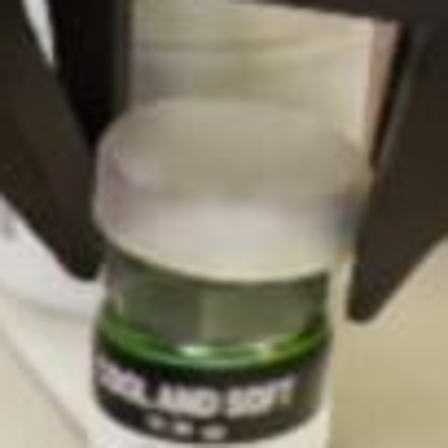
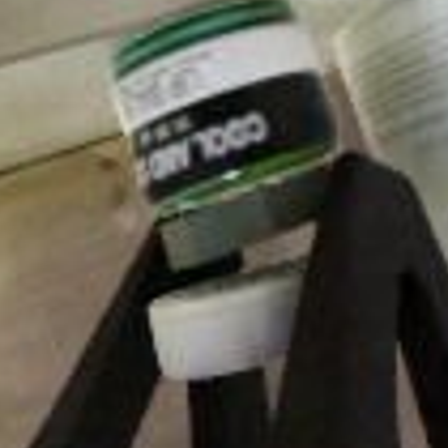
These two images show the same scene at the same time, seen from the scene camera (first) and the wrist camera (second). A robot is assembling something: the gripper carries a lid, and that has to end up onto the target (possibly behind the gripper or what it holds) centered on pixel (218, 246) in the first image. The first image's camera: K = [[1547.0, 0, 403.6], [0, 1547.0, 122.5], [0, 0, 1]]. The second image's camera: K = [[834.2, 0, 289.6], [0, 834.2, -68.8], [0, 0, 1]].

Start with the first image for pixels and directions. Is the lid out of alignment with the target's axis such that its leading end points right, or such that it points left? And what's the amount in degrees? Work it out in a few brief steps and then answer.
Leading end at (230, 217)
10 mm back along its center line: (238, 141)
If it were straight, that would be at (234, 138)
The difference has a component of 4.3 px right
At about 8.54 px/mm, that's 4.3 / 8.54 = 0.5 mm
Its rear end leans asin(0.5 / 10) = 3° that way, so its leading end points left
So: 3 degrees left
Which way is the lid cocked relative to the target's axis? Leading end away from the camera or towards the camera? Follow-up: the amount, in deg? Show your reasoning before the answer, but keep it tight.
If it were straight, the lid would be seen about 68° from end-on
It's seen about 64° from end-on
Its rear end leans 68 - 64 = 4° towards the camera, so its leading end points away from the camera
So: 4 degrees away
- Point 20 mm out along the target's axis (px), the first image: (226, 88)
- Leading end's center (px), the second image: (264, 271)
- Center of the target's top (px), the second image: (267, 235)
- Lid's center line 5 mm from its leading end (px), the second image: (273, 309)
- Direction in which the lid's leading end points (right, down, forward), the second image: [-0.25, -0.92, 0.31]
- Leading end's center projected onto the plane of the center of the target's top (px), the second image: (255, 240)
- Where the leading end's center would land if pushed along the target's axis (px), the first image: (228, 250)
